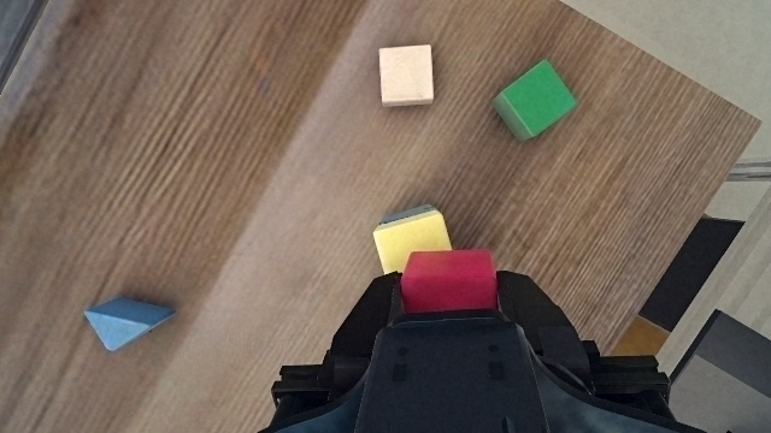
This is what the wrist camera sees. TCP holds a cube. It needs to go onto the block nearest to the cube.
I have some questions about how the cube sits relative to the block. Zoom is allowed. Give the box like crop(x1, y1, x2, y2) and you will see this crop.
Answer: crop(300, 93, 640, 433)
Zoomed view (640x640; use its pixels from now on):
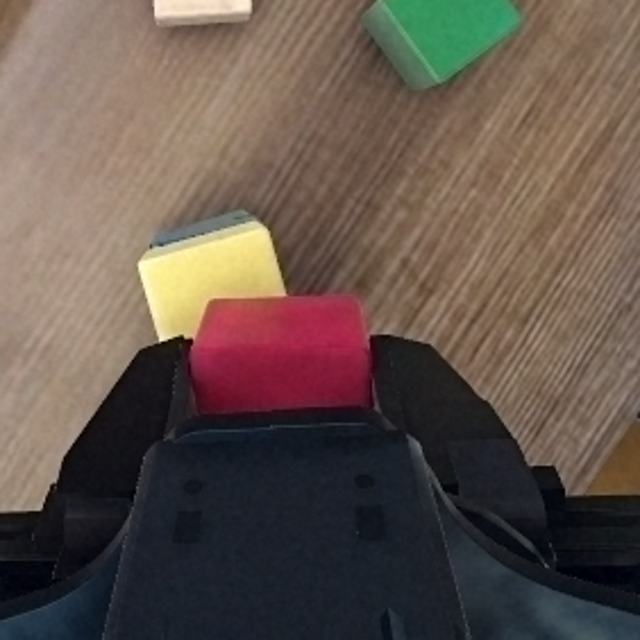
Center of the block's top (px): (238, 374)
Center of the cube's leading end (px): (287, 363)
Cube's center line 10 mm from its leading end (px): (286, 384)
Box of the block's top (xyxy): [138, 225, 337, 518]
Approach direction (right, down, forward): [0.04, -0.07, 1.00]
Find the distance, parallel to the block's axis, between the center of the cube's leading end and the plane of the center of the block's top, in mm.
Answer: Unclear from nearly end-on: roughly 4 to 24 mm. A look from the side would settle it.
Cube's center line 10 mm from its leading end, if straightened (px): (292, 375)
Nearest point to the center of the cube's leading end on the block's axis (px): (241, 387)
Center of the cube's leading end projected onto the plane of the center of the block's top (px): (281, 352)
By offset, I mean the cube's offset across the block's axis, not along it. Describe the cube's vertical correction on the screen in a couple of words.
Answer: Move it down
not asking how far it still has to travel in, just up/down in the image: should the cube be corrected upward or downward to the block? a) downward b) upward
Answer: a
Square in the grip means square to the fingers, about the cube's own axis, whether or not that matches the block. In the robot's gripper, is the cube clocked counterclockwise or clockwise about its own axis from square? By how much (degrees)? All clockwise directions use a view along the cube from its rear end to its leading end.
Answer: 2.3° clockwise
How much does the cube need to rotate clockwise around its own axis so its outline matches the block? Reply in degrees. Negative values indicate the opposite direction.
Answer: -12.1
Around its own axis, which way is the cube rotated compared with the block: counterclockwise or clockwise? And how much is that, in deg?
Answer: 12.1° clockwise
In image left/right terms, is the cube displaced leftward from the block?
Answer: No
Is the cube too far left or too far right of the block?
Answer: right
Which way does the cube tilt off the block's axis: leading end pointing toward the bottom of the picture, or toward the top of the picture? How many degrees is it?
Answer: 9.8° up
